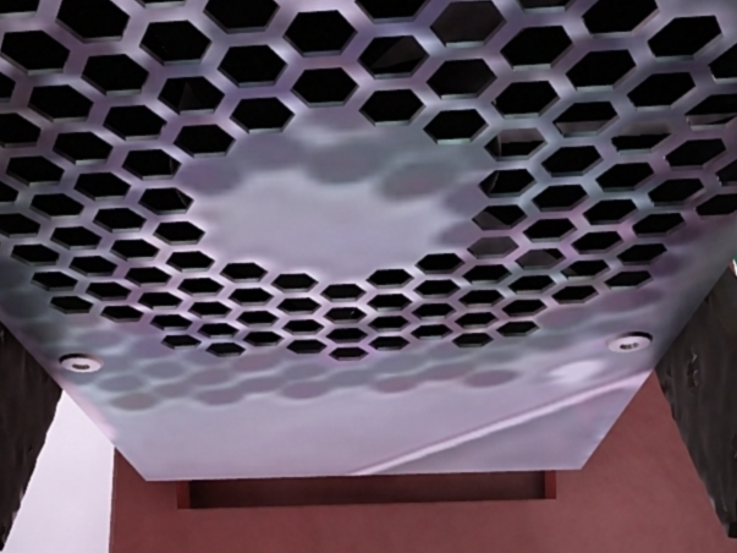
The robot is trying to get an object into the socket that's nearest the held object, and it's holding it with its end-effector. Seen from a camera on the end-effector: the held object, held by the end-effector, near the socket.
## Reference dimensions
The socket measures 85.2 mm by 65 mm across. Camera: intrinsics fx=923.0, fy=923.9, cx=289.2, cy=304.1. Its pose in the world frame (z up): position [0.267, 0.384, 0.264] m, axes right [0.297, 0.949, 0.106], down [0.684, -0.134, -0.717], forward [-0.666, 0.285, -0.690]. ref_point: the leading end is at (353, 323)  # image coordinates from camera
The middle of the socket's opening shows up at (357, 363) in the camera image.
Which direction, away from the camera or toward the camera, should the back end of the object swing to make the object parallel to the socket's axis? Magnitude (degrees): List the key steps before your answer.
If it were straight, the object would be seen about 19° from end-on
It's seen about 24° from end-on
Its back end leans 24 - 19 = 5° away from the camera, so its leading end points toward the camera
Answer: toward, 5 degrees
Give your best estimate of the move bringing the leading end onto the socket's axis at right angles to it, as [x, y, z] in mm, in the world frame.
[0.1, -0.1, -0.1]
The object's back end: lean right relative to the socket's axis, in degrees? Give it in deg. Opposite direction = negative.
1
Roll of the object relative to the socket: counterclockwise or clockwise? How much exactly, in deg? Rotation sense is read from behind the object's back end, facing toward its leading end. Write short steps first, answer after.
Across its leading end, its midline runs from (156, 331) to (559, 315)
Matched to the socket, that would run from (156, 332) to (559, 315)
So it's rolled about 0°
Answer: 0 degrees
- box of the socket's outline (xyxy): [174, 227, 559, 509]
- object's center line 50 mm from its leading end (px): (344, 195)
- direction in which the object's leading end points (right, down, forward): [0.09, 0.42, 0.90]
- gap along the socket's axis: 27.4 mm
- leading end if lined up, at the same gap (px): (353, 324)
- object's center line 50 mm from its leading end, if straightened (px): (342, 217)
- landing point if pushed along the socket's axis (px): (358, 362)
